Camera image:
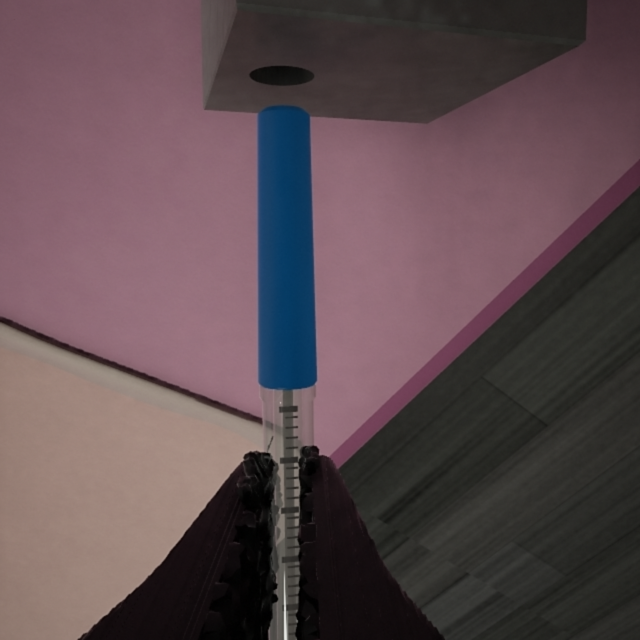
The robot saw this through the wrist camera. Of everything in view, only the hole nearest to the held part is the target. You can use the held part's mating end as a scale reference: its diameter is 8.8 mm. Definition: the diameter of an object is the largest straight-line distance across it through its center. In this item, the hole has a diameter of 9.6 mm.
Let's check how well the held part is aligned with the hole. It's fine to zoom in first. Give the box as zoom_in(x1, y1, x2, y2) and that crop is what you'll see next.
zoom_in(90, 0, 450, 360)
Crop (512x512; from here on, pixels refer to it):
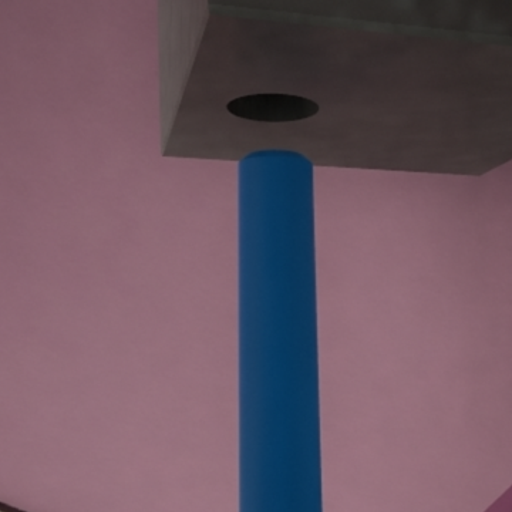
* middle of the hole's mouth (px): (273, 108)
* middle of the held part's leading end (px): (275, 156)
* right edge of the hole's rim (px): (319, 109)
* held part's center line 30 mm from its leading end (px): (279, 445)
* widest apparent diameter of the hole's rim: 92 px
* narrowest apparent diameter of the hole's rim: 28 px
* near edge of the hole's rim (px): (272, 93)
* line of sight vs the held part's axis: 77°
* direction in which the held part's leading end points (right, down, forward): [-0.01, -0.99, -0.11]
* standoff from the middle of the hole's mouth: 5 mm
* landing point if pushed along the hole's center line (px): (274, 103)

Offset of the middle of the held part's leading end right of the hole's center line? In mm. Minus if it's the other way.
0

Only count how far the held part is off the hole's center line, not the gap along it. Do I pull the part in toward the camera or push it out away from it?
Push it out away from the camera, 2 mm.

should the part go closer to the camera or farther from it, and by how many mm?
farther from the camera, 2 mm
